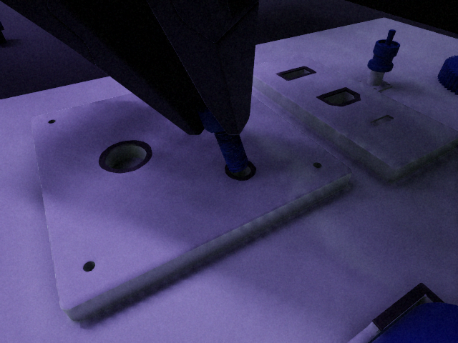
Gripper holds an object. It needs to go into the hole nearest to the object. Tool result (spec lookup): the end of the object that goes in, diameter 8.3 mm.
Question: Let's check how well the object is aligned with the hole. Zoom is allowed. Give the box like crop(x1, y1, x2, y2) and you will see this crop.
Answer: crop(170, 130, 270, 230)
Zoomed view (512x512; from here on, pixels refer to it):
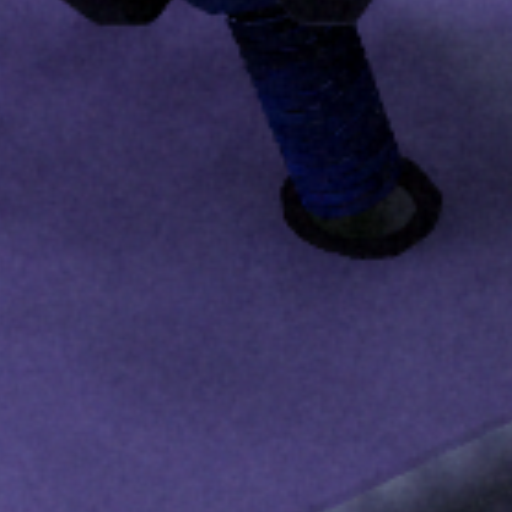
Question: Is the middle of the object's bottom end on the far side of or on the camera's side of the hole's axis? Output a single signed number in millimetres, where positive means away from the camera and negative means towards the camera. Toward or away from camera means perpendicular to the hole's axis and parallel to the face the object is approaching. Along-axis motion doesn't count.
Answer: -2.6
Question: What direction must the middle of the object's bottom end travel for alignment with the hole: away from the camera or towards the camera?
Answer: Away
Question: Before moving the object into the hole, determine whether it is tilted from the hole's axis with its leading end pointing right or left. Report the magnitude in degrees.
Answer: 18° right
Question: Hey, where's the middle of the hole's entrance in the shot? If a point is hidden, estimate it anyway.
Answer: [360, 200]
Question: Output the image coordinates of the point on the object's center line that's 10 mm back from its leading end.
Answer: [312, 77]
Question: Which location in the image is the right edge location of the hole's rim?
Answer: [416, 202]
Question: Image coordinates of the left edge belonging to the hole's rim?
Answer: [304, 198]
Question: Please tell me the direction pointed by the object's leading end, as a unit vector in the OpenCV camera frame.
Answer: [0.30, 0.73, 0.61]
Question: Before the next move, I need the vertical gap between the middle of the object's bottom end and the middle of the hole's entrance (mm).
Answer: 4.3
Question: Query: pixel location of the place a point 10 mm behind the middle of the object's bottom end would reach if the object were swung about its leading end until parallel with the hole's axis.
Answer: [354, 75]
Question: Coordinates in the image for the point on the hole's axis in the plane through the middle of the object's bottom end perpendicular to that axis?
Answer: [361, 159]
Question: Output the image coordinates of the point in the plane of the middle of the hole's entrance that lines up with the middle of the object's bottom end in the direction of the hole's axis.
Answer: [349, 223]
